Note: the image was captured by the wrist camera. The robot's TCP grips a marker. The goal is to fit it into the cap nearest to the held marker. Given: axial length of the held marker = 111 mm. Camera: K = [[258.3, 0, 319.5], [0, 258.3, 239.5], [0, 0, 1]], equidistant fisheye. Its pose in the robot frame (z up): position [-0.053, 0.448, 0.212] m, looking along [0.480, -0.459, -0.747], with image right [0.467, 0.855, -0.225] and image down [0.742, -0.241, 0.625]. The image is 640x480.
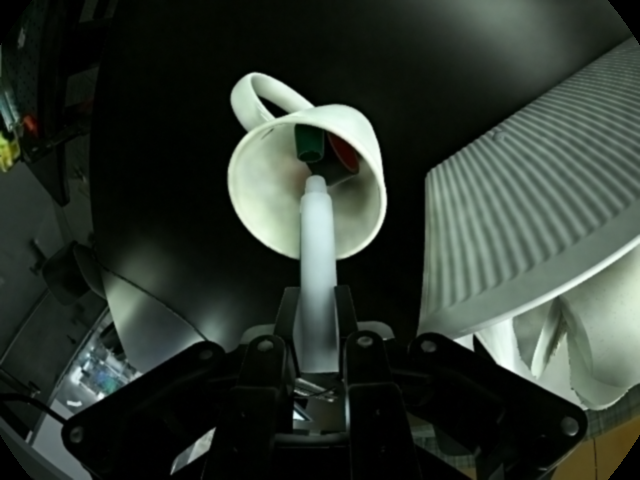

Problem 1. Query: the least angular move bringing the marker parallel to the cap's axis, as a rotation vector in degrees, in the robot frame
[7, 15, -4]
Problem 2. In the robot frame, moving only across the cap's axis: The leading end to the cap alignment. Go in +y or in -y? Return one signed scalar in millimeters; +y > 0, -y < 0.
-0.7
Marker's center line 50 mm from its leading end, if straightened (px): (318, 254)
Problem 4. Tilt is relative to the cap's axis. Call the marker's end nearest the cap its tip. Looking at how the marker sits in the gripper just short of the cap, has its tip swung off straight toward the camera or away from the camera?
Its tip has swung 16.9° away from the camera.
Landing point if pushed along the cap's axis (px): (315, 159)
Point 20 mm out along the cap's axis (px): (311, 186)
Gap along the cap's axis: 8.8 mm
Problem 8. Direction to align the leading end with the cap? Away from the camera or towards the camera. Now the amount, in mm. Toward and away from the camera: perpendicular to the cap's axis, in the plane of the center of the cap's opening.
Towards, 3.5 mm
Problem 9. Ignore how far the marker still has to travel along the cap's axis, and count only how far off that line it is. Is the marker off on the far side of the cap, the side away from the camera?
Yes
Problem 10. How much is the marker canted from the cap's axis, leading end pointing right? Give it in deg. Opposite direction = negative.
0.7
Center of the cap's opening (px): (310, 156)
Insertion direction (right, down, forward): [-0.04, -0.99, 0.16]
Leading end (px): (315, 171)
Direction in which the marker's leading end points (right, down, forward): [-0.03, -0.90, 0.44]
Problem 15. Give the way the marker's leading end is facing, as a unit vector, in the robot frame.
[-0.46, -0.01, -0.89]
